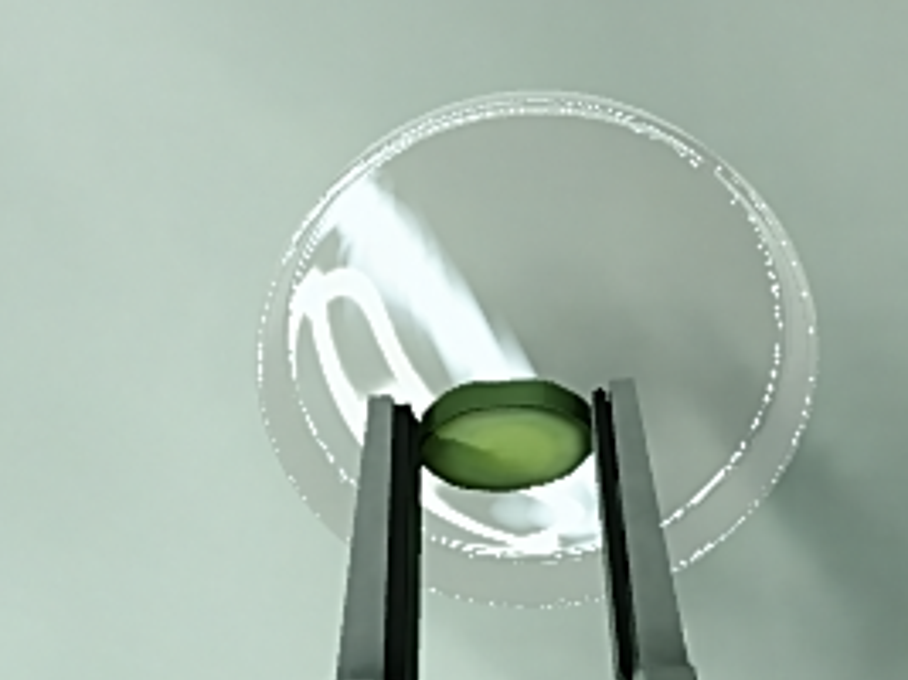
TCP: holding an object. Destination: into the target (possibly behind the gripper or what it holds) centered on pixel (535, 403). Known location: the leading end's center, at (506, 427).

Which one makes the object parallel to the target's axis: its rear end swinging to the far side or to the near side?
near side
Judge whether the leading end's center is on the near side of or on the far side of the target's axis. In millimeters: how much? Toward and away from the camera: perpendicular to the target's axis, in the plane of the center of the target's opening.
far side, 0.7 mm
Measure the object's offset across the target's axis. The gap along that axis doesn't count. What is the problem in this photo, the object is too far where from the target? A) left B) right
A
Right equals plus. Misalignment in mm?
-5.6 mm
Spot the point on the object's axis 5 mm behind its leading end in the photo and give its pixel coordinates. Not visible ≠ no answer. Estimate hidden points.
(506, 451)
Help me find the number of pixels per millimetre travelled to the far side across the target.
4.6
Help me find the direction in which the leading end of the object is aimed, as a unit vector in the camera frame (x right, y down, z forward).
[-0.03, -0.85, 0.52]
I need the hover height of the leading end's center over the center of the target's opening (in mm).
7.6 mm
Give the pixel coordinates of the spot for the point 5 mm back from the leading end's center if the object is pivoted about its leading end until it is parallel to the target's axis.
(505, 441)
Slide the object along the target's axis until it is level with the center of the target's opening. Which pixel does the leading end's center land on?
(506, 407)
